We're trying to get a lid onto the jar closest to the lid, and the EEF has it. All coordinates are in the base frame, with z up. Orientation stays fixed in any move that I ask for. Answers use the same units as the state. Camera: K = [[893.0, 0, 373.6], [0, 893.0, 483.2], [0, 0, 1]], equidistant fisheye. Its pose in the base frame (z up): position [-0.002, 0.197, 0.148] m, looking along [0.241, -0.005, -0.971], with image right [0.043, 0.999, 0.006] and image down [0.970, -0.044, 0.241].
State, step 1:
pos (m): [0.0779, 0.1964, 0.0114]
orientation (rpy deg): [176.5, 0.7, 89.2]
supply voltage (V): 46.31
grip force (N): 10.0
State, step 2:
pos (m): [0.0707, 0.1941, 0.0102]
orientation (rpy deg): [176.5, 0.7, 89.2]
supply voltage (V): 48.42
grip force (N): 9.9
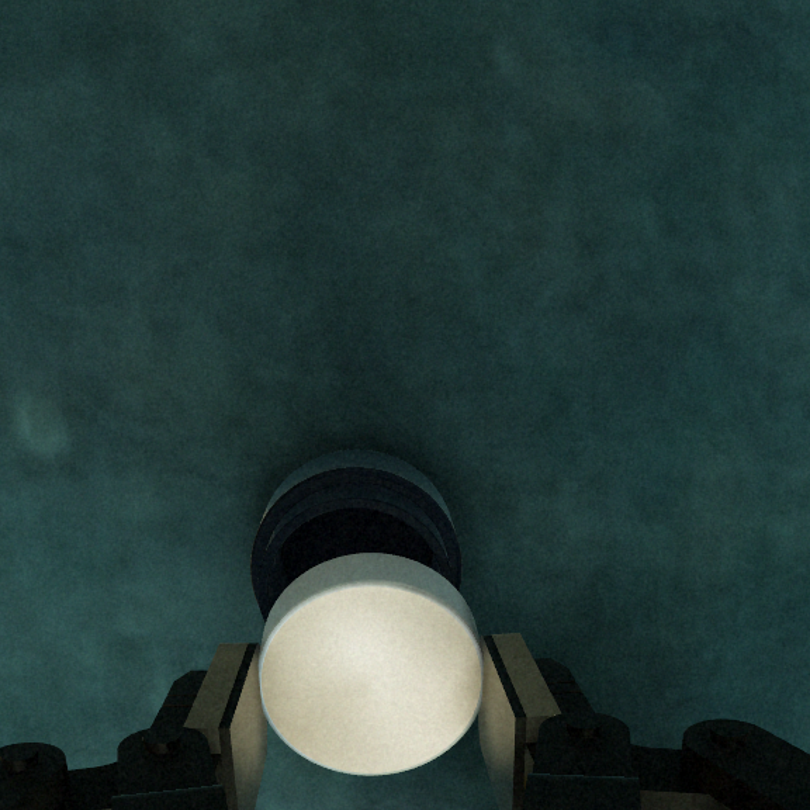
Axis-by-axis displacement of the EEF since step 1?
[-0.0072, -0.0023, -0.0012]

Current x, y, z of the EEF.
[0.0707, 0.1941, 0.0102]

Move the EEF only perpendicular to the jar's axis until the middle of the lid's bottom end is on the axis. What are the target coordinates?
[0.0598, 0.1918, 0.0102]
